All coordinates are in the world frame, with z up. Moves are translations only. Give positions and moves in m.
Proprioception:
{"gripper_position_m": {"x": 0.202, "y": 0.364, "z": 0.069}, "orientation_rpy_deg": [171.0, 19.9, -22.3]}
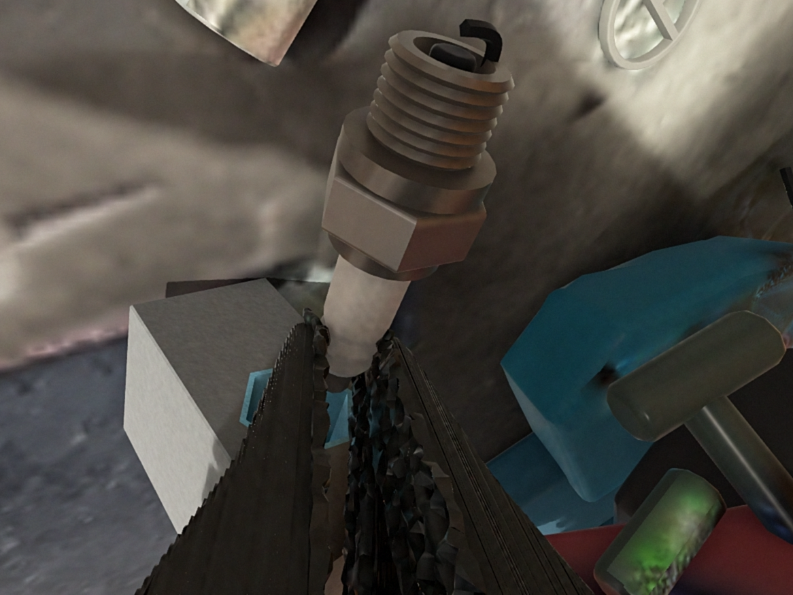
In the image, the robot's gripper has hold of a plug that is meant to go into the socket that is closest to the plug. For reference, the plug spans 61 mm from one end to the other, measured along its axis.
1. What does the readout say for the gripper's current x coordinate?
0.202

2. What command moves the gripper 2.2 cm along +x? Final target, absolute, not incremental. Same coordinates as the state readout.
{"x": 0.224, "y": 0.364, "z": 0.069}
